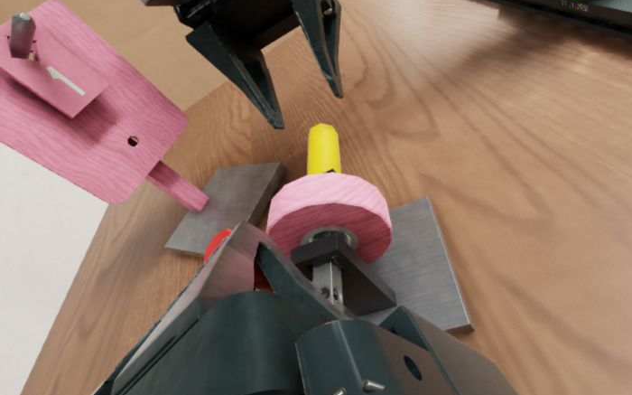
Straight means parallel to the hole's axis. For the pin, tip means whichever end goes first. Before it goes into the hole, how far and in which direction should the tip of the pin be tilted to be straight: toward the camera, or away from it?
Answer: 5° away from the camera
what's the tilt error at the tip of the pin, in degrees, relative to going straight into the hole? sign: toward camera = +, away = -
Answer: +5°
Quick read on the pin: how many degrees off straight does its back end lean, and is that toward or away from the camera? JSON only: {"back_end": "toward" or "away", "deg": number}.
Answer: {"back_end": "away", "deg": 5}
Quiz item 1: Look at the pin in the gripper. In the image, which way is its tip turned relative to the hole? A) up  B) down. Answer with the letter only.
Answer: A
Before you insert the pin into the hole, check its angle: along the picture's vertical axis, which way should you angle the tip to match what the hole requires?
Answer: Down
